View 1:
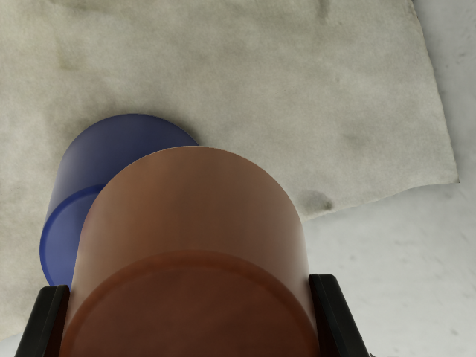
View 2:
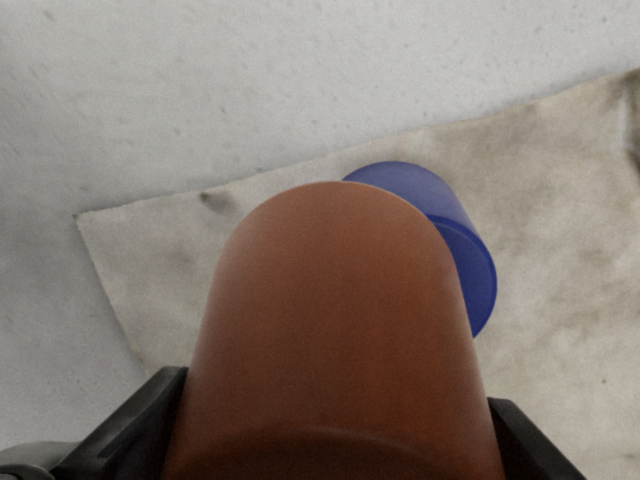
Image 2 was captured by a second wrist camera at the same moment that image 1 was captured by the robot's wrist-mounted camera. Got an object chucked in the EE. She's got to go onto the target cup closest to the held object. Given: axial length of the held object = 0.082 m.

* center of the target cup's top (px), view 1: (114, 256)
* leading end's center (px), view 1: (194, 256)
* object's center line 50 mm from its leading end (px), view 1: (192, 315)
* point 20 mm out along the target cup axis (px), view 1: (106, 282)
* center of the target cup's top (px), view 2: (418, 293)
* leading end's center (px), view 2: (334, 298)
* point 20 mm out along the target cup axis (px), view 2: (431, 319)
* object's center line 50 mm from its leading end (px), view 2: (332, 410)
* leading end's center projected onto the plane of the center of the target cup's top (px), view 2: (334, 291)
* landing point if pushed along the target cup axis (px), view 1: (194, 249)
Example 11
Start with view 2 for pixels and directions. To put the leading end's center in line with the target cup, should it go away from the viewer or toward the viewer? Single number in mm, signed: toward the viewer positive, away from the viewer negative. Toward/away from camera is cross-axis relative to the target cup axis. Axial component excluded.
-8
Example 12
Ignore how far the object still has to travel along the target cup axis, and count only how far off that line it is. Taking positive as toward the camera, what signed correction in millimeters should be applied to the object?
-8 mm
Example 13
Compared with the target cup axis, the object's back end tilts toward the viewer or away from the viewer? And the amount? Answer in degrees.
away, 6 deg
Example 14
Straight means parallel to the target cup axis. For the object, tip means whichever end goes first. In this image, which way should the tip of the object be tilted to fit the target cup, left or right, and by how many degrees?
Left, 2 degrees
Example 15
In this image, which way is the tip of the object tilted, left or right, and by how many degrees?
Right, 2 degrees
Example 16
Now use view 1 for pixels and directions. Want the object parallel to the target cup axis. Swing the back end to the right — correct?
yes
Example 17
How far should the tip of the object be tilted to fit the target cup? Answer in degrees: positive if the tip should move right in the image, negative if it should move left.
-2°
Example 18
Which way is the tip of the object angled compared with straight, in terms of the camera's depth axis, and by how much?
Away from the camera, 6°
